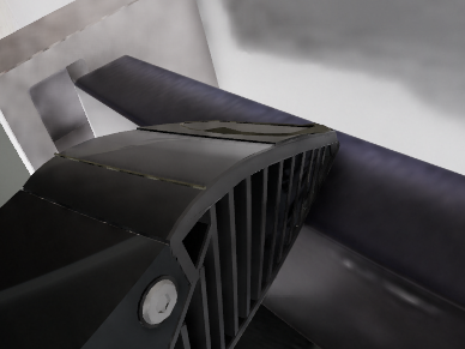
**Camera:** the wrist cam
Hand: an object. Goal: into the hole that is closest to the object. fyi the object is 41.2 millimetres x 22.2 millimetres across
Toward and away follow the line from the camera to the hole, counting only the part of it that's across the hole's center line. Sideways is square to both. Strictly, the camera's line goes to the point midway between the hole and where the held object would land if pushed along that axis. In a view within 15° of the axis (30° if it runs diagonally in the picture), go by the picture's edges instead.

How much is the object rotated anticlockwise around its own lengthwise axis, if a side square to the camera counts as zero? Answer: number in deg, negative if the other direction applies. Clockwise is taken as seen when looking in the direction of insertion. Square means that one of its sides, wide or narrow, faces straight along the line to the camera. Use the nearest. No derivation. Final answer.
-32
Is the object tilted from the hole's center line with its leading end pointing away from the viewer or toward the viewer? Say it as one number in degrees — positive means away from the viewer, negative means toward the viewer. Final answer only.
+6
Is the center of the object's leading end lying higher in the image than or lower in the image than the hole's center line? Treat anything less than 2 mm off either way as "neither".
Higher
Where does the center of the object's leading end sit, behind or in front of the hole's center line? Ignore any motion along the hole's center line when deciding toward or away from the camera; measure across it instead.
Behind
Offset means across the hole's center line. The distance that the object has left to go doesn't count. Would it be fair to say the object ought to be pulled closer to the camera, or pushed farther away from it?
pulled
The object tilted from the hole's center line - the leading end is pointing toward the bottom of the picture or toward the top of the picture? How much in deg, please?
Down, 1°
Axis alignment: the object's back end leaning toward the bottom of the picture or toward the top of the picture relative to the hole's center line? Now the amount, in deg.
Up, 1°
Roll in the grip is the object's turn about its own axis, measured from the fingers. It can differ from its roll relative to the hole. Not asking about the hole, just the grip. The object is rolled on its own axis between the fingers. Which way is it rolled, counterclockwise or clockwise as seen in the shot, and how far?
Clockwise, 5°
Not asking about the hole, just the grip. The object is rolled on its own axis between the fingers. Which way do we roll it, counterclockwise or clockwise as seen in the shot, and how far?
Counterclockwise, 5°
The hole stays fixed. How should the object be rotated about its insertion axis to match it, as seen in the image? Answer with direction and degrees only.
counterclockwise 3 degrees
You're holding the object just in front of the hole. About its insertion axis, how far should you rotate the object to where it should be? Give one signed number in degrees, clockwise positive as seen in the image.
-3°
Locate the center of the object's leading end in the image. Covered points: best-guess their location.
[118, 116]
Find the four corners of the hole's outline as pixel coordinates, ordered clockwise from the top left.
[26, 89], [83, 56], [120, 145], [71, 177]
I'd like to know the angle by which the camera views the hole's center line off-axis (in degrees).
33°
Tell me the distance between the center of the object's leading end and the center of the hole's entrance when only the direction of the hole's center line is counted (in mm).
14 mm
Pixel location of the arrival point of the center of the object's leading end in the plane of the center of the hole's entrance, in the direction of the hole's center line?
[100, 103]
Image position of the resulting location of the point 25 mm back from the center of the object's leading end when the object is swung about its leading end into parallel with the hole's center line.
[156, 143]
